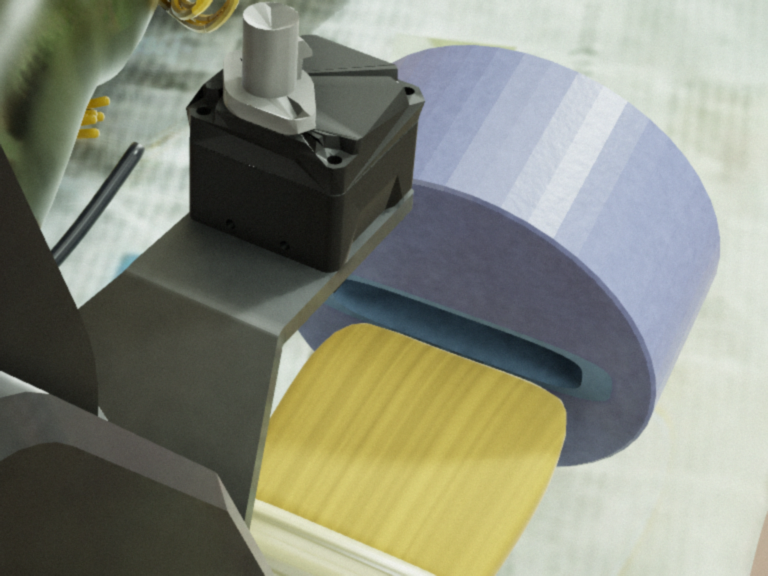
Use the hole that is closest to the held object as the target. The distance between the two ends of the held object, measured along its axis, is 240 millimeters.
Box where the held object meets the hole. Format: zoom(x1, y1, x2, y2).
zoom(200, 116, 660, 576)
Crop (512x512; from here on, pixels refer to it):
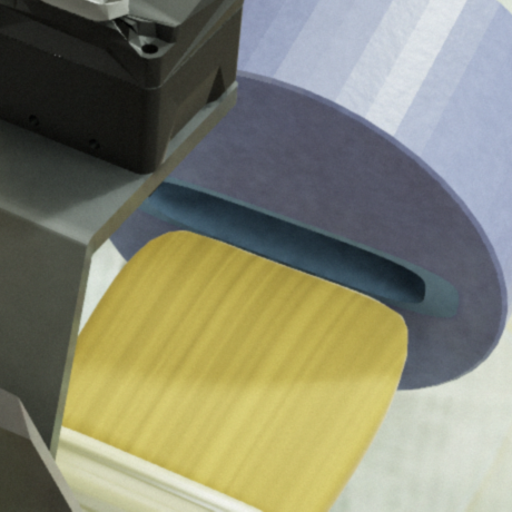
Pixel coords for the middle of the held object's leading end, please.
(294, 270)
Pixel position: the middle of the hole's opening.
(283, 241)
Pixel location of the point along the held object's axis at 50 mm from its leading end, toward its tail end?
(181, 448)
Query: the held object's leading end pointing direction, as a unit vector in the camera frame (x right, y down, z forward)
[0.44, -0.62, 0.65]
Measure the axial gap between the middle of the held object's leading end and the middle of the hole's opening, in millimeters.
3.2 mm
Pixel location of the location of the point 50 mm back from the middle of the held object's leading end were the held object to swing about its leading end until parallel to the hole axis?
(184, 469)
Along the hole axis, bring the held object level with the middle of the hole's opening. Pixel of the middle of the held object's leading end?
(300, 259)
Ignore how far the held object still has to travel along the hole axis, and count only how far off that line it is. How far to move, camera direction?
2.6 mm toward the camera.
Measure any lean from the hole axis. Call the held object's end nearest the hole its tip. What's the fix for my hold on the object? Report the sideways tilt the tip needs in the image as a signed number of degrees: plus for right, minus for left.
-2.9°
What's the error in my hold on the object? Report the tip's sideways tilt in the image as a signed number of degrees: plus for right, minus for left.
2.9°
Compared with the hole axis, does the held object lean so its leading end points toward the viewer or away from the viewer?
Away
